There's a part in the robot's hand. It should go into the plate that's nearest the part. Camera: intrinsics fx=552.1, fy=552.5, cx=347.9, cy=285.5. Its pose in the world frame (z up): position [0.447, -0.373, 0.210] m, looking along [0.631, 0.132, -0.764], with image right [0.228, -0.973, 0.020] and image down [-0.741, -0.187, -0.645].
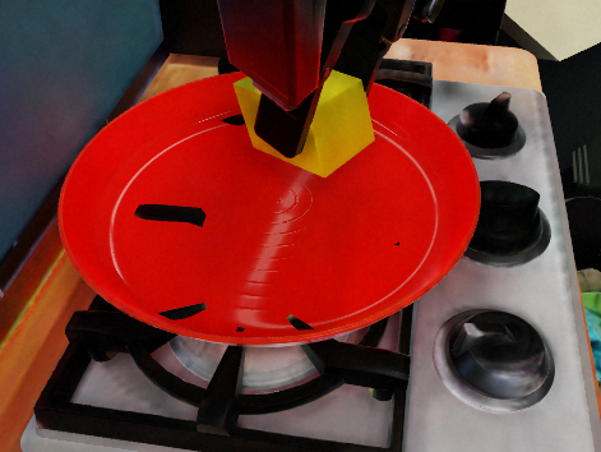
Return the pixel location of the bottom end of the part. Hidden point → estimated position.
(315, 143)

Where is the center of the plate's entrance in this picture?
(275, 173)

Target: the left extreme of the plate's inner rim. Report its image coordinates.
(68, 183)

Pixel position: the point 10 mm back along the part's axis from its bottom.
(315, 123)

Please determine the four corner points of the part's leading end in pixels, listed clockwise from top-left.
(251, 147), (306, 113), (375, 140), (324, 178)

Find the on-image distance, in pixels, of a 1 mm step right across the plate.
2.2

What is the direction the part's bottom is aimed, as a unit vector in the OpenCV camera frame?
[-0.06, 0.71, 0.70]

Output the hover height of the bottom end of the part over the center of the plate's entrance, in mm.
9 mm

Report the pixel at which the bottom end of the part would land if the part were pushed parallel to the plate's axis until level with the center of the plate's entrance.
(315, 159)

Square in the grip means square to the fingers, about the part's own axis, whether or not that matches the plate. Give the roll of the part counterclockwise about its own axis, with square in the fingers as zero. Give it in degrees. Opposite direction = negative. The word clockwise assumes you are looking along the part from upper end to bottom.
-1

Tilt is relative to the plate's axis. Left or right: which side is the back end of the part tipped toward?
Right

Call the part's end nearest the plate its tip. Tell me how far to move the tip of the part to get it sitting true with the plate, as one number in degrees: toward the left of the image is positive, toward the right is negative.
-3°

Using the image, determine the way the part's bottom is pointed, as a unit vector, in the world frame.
[-0.10, 0.02, -0.99]

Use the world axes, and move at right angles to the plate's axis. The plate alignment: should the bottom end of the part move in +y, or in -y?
+y

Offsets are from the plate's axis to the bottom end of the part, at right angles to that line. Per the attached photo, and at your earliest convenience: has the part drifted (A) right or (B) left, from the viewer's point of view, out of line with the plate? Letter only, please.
A

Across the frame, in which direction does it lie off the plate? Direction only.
right

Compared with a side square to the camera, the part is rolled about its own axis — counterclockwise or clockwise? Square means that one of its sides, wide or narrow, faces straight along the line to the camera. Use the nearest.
Clockwise

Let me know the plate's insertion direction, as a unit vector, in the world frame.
[0.00, 0.00, -1.00]

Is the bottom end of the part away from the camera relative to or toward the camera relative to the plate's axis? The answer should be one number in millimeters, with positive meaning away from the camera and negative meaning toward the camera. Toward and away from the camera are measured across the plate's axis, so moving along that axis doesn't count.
9

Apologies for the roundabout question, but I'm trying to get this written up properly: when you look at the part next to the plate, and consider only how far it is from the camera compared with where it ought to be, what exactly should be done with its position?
Move it closer to the camera

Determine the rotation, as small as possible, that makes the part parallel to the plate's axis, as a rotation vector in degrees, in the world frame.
[-1, -6, 0]

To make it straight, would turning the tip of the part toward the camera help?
No
